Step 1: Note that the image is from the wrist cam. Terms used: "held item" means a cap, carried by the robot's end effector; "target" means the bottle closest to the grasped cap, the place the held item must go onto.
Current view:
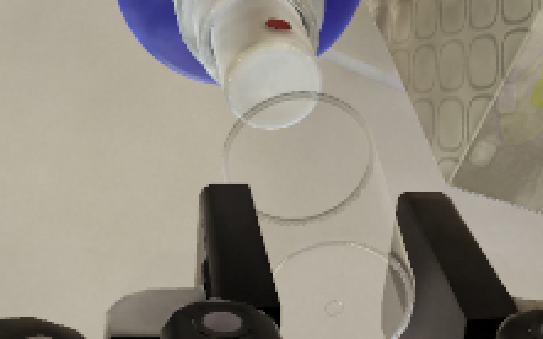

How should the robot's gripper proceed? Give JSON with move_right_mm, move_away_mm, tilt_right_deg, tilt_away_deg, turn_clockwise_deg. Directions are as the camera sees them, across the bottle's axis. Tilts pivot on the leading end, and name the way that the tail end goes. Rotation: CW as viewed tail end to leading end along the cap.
{"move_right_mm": -0.6, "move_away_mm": -3.8, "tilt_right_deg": 1, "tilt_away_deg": -2, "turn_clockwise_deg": 0}
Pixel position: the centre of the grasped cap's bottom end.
x=297, y=159
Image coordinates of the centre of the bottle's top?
x=273, y=87
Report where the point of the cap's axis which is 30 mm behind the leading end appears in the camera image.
x=326, y=276
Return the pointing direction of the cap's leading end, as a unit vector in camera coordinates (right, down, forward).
[-0.02, -0.53, 0.85]
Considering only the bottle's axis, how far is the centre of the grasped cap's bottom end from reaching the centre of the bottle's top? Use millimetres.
17.9 mm
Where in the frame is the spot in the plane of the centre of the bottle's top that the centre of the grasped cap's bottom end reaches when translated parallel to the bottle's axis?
x=283, y=106
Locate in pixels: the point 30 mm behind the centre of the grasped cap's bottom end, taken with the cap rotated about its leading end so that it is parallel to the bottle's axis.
x=328, y=269
